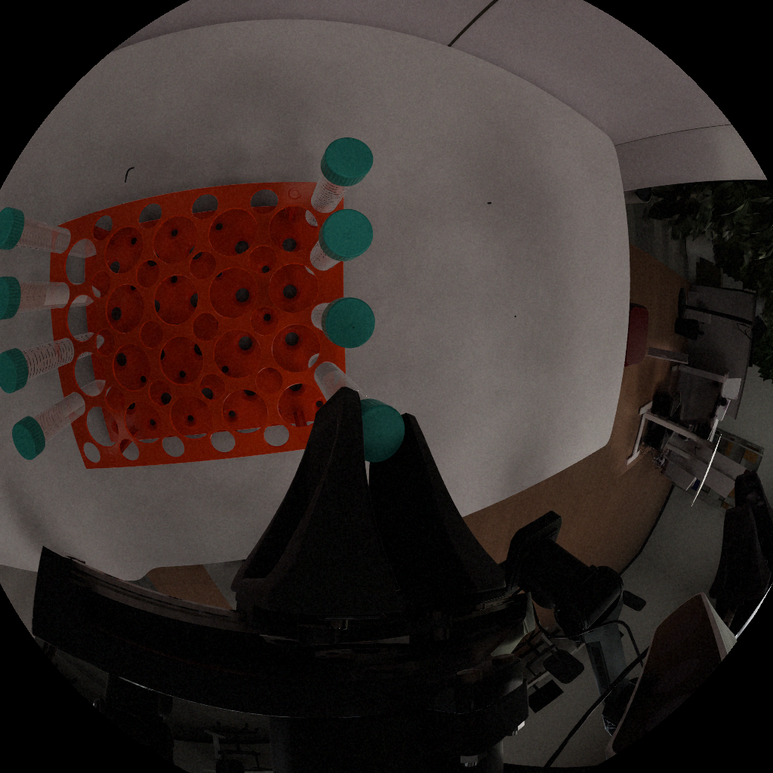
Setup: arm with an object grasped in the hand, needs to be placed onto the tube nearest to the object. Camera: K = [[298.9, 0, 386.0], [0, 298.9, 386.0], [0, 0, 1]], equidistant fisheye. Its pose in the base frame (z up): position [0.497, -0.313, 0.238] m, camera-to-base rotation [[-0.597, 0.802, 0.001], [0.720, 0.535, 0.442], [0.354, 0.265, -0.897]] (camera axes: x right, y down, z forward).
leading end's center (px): [366, 426]
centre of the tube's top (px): [352, 406]
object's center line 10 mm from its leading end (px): [379, 434]
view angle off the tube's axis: 24.3 degrees
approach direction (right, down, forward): [-0.35, -0.27, 0.90]
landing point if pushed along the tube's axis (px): [352, 407]
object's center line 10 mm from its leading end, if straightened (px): [375, 437]
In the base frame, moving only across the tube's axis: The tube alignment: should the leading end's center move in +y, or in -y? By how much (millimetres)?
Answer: 0 mm
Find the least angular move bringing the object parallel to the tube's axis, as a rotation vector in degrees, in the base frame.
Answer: [3, 10, 0]
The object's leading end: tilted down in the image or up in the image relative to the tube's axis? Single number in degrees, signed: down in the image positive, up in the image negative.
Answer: 5.6
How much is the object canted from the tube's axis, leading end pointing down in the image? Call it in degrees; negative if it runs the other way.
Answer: 5.6
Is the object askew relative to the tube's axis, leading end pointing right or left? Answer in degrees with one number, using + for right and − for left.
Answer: -8.5
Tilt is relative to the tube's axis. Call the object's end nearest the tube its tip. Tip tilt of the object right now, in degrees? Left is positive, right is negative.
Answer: +8.5°
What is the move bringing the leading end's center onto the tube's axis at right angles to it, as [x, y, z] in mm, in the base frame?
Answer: [-0.3, -0.2, 0.0]
